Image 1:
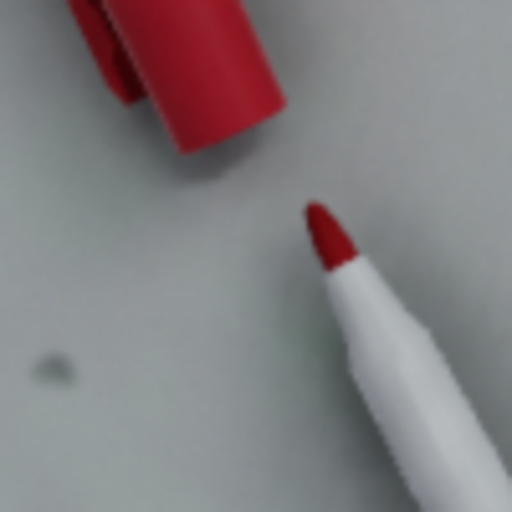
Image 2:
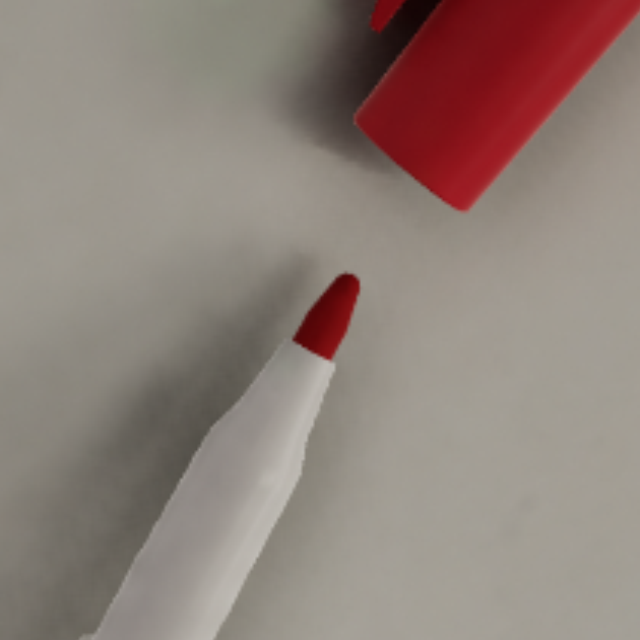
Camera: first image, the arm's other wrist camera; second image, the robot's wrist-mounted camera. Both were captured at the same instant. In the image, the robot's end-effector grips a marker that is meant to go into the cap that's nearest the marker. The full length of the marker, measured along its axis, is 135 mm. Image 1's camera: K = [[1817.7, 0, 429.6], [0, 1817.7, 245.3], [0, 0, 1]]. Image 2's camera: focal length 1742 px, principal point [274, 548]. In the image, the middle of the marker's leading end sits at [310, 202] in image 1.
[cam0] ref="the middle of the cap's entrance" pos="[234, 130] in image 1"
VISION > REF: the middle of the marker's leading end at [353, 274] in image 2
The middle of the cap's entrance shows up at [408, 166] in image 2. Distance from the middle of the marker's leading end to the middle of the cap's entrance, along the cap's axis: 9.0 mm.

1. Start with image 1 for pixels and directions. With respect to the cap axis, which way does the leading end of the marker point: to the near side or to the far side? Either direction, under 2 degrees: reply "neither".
far side
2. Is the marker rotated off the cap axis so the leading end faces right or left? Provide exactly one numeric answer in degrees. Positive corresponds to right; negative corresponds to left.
-3
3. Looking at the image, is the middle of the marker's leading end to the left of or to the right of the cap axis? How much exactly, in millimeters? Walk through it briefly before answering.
Leading end at [310, 202], cap at [234, 130]
Gap along the axis ≈ 9.0 mm
Pushed straight in, it lands at [268, 113]
Its miss has a component of 37.8 px right
Scale that way ≈ 11.0 px/mm
Offset = 37.8 / 11.0 = 3.4 mm
So: right, 3.4 mm
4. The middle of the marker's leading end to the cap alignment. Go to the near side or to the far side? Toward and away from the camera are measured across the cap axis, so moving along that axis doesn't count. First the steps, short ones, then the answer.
Image 1: leading end at [310, 202], cap at [234, 130]
Image 2: leading end at [353, 274], cap at [408, 166]
Let g be the gap along the axis, d the offset away from image 1's camera, and s the offset to the right in image 1
s ≈ 3.4 mm
In image 1 it looks 8.9 mm out along the axis: 1.0 g - 0.07 d = 8.9
In image 2 it looks 1.9 mm across the axis (right is positive): -0.66 d + 0.75 s = 1.9
Solving: g = 9.0 mm, d = 1.0 mm
So: near side
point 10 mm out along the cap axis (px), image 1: [281, 229]
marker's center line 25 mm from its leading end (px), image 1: [438, 442]
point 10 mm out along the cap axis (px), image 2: [322, 272]
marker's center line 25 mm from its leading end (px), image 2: [198, 555]
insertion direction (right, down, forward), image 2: [0.62, -0.73, -0.28]
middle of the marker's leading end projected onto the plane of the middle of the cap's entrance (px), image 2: [430, 180]
